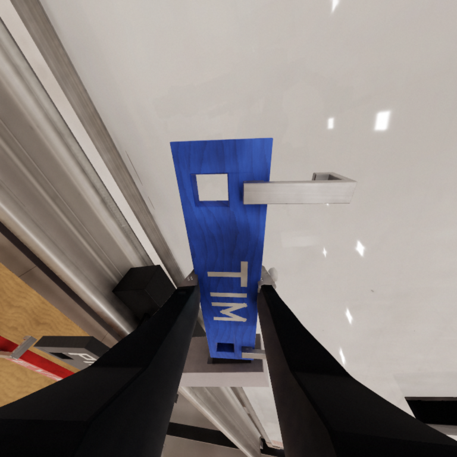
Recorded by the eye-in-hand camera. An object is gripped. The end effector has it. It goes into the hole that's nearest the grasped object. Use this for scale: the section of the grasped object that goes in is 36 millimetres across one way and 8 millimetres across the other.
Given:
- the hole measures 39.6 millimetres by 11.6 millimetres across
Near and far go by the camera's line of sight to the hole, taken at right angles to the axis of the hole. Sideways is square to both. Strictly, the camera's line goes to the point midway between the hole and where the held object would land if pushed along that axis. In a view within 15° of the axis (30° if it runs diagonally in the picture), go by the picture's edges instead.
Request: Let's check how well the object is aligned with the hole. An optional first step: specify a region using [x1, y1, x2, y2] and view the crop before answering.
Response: [100, 180, 320, 400]
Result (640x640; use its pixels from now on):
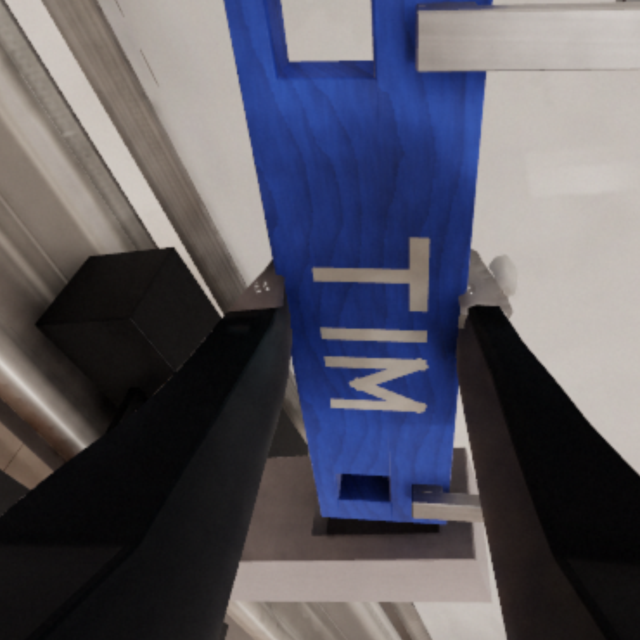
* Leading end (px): [384, 504]
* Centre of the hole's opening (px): [374, 511]
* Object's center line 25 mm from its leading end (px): [381, 459]
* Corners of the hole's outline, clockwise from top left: [317, 491], [437, 487], [439, 533], [311, 535]
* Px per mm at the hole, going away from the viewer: 3.5
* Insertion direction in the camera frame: [0.25, 0.82, 0.51]
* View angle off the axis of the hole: 24.5 degrees
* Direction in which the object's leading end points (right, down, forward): [0.04, 0.87, 0.49]
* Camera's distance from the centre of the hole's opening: 18.5 cm
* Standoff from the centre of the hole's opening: 0.93 cm
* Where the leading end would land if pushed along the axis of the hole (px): [391, 518]
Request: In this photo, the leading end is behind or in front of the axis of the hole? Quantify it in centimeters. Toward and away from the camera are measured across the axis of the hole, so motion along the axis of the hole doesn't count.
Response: 0.47 cm in front
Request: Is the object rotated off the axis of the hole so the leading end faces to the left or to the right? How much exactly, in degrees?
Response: 11.6 degrees left
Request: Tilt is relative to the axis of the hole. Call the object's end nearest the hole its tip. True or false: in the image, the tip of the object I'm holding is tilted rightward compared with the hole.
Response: False
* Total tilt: 12.7 degrees
